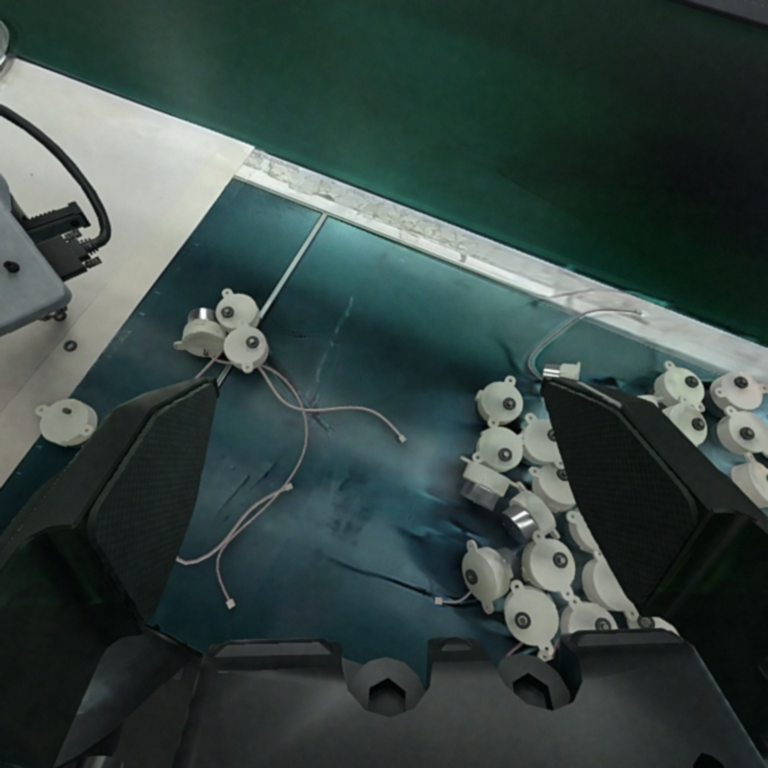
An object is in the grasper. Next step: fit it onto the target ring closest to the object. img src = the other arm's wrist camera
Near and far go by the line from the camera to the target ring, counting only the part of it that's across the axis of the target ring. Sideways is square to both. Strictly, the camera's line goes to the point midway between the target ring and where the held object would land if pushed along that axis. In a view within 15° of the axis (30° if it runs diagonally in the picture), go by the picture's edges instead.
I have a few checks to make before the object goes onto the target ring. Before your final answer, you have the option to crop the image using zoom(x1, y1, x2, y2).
zoom(10, 260, 110, 360)
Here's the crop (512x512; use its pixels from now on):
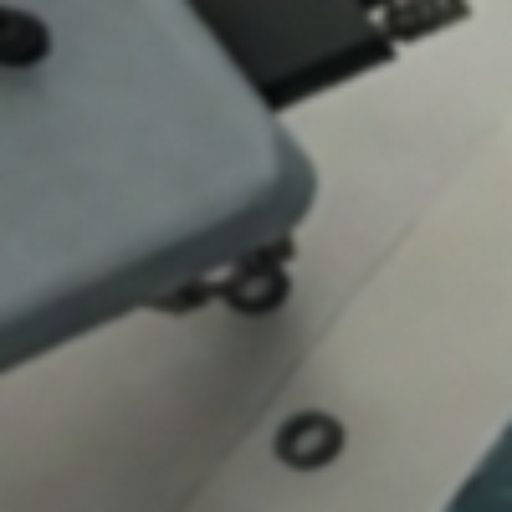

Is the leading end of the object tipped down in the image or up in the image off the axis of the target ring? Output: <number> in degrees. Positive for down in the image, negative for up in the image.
6

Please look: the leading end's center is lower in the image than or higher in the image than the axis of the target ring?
Lower

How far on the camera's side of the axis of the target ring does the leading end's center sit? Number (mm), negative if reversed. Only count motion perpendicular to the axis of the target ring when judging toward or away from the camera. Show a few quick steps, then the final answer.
Leading end at (220, 273), target ring at (252, 284)
Gap along the axis ≈ 3.6 mm
Pushed straight on, it lands at (236, 284)
Its miss has a component of 10.4 px farther from the camera
Scale that way ≈ 5.49 px/mm
Offset = 10.4 / 5.49 = 1.9 mm
=> -1.9

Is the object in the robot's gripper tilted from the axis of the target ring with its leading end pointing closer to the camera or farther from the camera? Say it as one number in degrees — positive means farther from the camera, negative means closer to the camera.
8
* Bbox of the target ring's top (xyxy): [220, 257, 283, 310]
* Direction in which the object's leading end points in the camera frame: [-0.22, 0.35, 0.91]
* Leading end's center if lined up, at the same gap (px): (236, 272)
